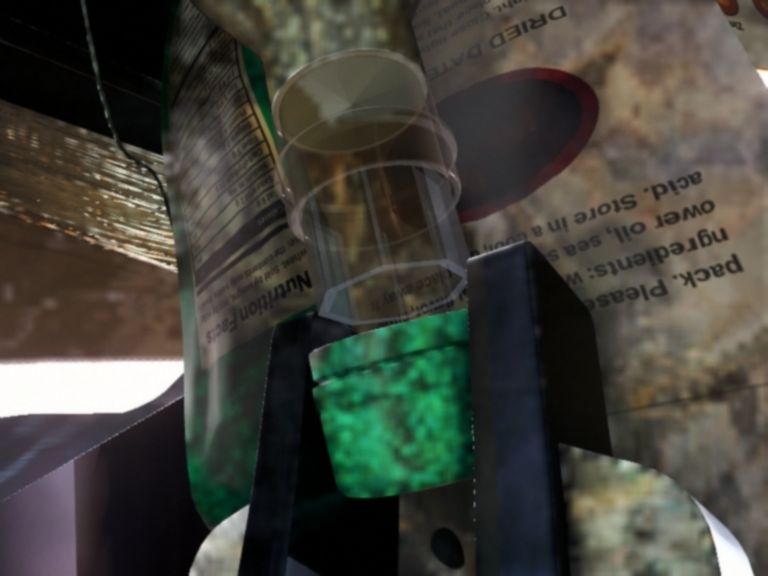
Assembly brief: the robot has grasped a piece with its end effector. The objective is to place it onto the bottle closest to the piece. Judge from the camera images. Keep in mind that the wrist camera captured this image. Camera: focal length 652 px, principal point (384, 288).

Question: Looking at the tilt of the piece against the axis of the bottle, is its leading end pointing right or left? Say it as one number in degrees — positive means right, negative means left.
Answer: -1

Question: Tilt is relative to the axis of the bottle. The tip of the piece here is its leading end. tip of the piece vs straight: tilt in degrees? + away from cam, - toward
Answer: -12°
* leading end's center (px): (405, 331)
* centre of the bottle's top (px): (395, 295)
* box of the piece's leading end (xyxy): [308, 304, 502, 355]
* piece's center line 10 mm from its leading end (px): (425, 409)
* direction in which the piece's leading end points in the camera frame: [-0.24, -0.96, 0.15]
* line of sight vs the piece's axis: 85°
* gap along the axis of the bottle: 5.1 mm
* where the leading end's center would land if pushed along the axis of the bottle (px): (396, 295)
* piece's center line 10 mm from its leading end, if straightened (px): (423, 408)
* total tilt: 12°
